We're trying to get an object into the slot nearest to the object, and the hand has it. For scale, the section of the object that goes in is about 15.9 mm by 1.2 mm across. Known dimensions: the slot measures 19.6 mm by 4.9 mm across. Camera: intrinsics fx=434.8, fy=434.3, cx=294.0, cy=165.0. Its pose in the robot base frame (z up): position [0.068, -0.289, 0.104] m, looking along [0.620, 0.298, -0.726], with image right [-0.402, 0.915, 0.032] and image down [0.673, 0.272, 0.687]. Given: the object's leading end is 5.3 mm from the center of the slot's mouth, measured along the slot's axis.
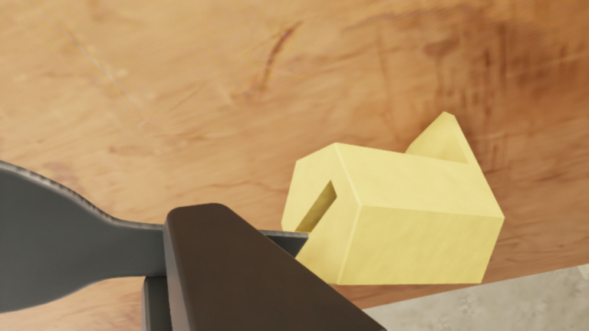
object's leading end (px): (296, 253)
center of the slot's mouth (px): (314, 215)
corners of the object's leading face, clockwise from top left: (308, 232), (309, 237), (285, 272), (284, 267)
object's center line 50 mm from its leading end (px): (23, 251)
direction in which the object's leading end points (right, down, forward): [0.91, 0.09, 0.40]
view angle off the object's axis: 65.4°
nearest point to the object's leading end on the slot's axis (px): (293, 214)
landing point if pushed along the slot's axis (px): (317, 253)
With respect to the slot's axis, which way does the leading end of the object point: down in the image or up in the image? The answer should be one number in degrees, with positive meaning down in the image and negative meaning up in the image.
-1.0
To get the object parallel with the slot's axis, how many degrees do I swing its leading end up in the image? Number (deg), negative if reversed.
-1.0
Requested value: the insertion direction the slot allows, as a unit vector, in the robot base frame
[0.00, 0.98, -0.22]
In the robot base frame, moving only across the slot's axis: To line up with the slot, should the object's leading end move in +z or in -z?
-z
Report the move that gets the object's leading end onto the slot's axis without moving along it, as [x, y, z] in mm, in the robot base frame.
[-3.2, -1.8, -7.9]
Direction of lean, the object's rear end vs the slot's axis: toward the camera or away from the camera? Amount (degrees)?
away, 3.3°
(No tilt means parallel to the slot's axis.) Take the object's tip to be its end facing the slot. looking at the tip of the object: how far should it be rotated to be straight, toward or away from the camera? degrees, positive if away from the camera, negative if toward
+3.3°
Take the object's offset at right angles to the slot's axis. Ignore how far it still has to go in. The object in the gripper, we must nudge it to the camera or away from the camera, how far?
Away from the camera, 2 mm.
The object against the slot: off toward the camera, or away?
toward the camera
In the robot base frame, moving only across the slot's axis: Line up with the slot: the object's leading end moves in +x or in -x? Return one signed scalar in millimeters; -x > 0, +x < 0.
+3
